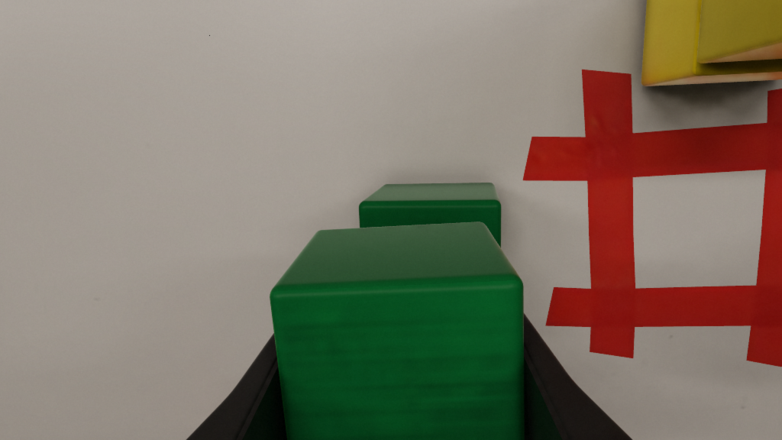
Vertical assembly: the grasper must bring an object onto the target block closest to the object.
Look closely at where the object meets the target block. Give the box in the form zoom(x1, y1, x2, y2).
zoom(310, 150, 590, 430)
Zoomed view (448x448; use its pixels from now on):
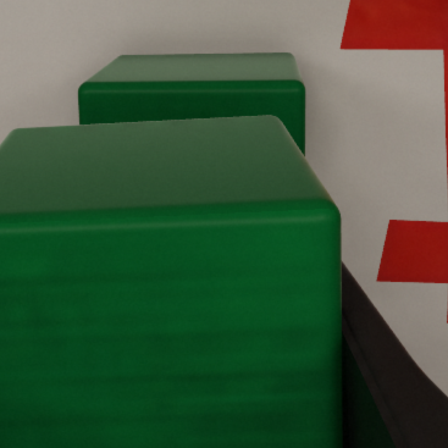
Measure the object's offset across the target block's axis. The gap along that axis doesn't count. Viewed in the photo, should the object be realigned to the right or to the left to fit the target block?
Right
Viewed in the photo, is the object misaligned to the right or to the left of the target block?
Left
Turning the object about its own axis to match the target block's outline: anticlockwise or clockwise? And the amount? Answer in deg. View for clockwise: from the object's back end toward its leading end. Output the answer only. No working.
Clockwise, 1°
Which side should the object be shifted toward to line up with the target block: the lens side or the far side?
the lens side
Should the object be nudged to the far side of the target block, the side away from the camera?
No
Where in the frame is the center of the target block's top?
[189, 194]
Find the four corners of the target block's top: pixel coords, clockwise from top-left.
[76, 85], [304, 84], [302, 302], [87, 293]
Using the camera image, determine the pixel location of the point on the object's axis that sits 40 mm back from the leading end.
[147, 357]
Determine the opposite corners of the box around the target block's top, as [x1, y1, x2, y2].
[76, 84, 304, 302]
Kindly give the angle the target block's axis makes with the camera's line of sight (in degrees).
19°
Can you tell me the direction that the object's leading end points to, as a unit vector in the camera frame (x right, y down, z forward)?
[0.04, -0.21, 0.98]
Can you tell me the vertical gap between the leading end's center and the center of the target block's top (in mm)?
26.0 mm
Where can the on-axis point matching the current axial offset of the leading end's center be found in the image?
[175, 237]
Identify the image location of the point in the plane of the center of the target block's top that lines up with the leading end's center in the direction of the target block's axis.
[168, 202]
